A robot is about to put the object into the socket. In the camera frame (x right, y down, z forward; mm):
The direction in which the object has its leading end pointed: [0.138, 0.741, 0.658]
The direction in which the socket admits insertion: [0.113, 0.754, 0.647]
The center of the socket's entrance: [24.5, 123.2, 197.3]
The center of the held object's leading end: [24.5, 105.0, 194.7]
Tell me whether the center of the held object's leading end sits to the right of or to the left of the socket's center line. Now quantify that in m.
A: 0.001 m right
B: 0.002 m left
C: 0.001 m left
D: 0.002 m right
D

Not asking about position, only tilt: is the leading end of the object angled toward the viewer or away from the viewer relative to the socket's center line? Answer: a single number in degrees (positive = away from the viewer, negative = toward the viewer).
1

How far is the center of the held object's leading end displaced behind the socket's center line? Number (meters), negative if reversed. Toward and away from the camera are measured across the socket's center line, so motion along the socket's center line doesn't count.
0.010

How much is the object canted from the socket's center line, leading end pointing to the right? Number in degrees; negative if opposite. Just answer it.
1
